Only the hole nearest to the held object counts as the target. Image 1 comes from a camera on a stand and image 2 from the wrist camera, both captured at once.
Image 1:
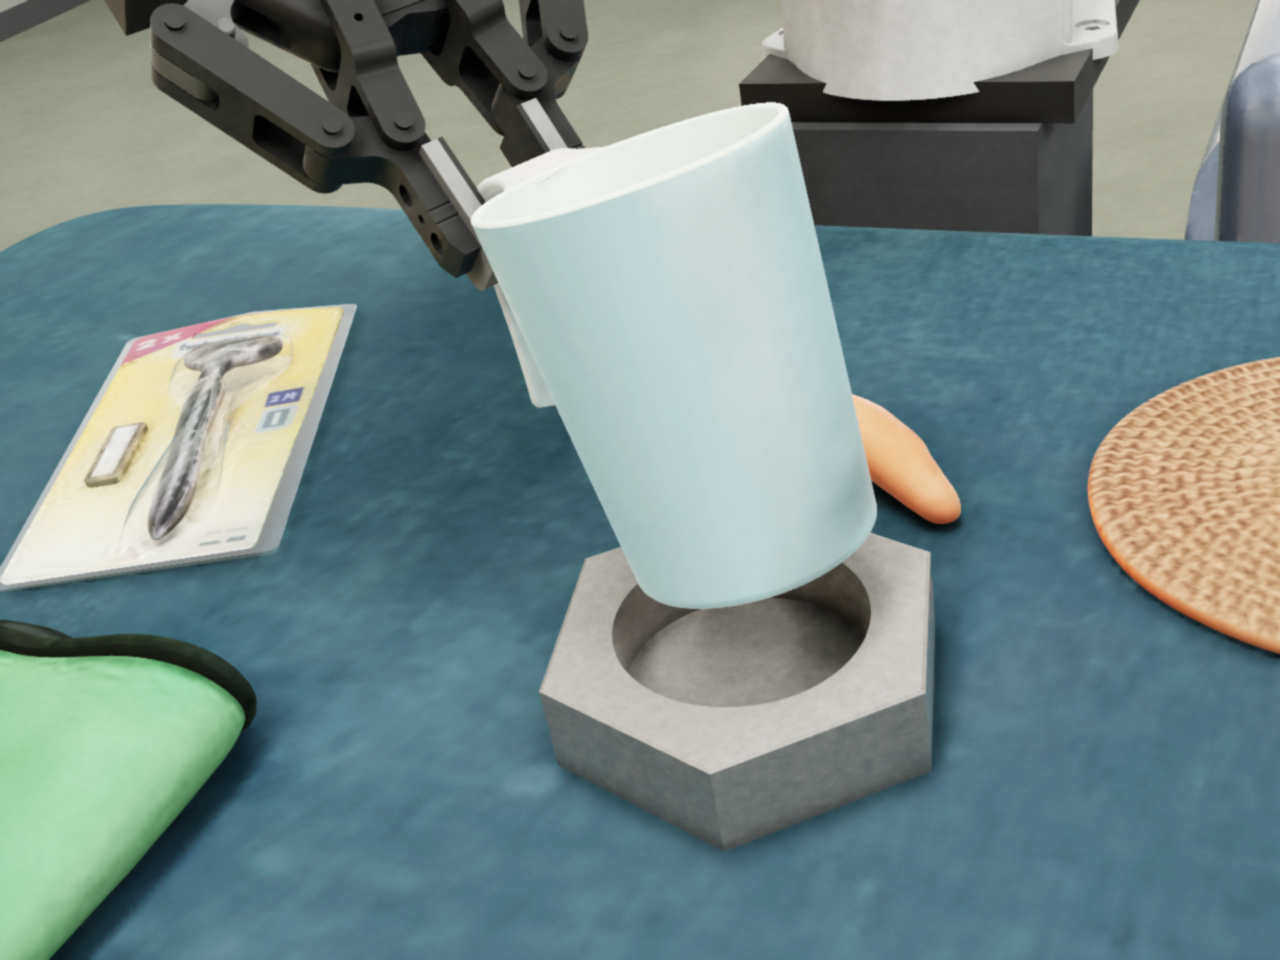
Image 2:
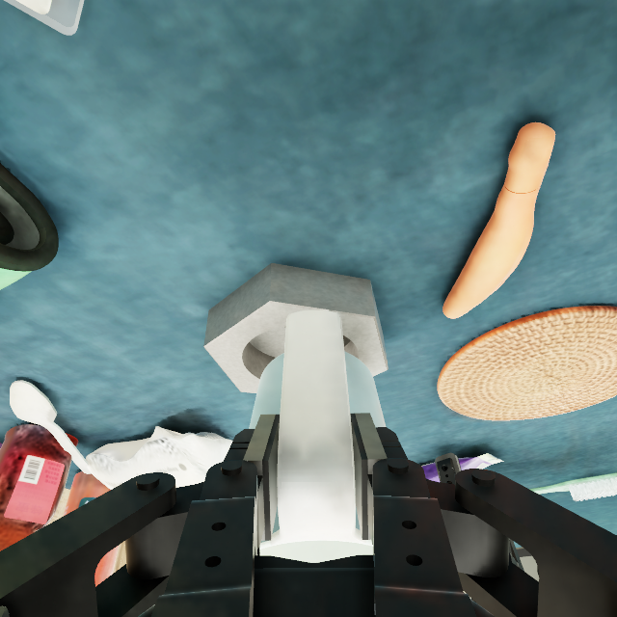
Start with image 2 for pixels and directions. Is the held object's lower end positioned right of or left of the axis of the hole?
Right
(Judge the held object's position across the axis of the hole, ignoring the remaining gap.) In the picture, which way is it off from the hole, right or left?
right
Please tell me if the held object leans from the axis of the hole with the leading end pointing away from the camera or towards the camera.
Away
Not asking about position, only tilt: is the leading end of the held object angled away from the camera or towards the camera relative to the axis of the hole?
Away
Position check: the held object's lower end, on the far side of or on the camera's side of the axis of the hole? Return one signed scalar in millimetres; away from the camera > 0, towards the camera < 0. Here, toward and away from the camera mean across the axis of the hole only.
-0.1
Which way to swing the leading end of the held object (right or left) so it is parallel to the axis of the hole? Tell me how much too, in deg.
Left, 1.4°
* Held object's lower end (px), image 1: x=757, y=547
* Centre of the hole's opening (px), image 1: x=740, y=618
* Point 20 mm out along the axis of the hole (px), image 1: x=730, y=557
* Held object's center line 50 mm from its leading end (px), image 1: x=698, y=372
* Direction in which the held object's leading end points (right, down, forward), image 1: [0.32, 0.88, 0.34]
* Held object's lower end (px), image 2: x=316, y=386
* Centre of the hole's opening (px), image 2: x=300, y=359
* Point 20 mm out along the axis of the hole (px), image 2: x=300, y=389
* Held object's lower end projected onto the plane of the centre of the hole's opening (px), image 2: x=315, y=358
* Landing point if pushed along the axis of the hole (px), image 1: x=765, y=602
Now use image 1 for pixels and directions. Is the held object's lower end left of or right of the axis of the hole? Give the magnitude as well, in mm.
Right, 7.3 mm
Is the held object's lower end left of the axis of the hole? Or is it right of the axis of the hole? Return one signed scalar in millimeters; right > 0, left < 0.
7.3
